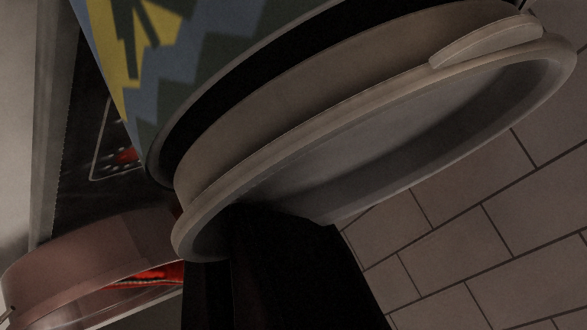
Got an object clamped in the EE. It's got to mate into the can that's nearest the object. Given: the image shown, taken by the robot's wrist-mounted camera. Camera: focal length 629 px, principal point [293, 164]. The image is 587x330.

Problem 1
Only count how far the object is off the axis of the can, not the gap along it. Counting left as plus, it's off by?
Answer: 1 mm
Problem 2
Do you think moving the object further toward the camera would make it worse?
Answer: No
